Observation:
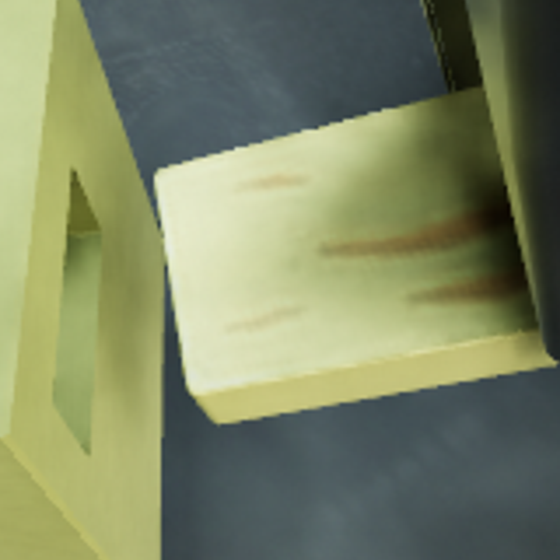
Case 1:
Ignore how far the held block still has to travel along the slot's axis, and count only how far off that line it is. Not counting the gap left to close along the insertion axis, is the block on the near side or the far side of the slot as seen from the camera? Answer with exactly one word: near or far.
far

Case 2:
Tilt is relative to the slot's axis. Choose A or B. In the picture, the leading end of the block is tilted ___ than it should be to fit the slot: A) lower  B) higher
A

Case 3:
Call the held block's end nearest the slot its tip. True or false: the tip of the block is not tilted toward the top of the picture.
True

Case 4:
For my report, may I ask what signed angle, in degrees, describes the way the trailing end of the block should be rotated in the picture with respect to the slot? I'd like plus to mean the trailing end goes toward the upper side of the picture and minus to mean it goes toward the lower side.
-7°
